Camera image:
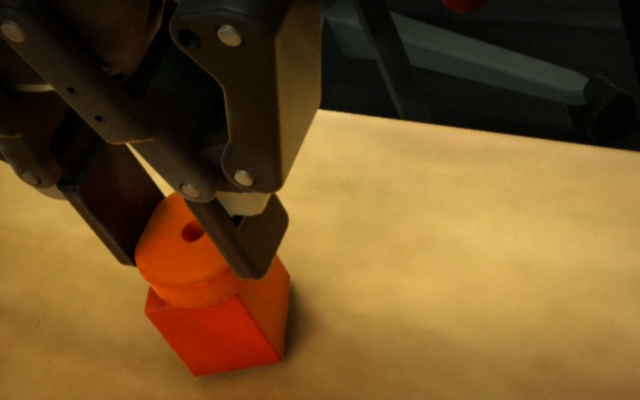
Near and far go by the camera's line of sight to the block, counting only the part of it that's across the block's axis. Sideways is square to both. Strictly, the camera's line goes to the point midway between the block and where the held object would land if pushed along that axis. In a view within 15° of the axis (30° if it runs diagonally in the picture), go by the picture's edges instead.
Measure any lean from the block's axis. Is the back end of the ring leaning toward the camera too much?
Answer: Yes
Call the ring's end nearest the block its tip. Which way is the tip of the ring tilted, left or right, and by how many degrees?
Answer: Right, 3 degrees
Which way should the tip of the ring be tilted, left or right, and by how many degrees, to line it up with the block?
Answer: Left, 3 degrees
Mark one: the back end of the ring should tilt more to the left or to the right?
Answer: right
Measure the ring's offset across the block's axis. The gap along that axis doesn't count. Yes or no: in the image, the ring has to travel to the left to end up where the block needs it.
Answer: Yes
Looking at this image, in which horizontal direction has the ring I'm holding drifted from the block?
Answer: To the right.
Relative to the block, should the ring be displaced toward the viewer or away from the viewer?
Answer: Away from the viewer
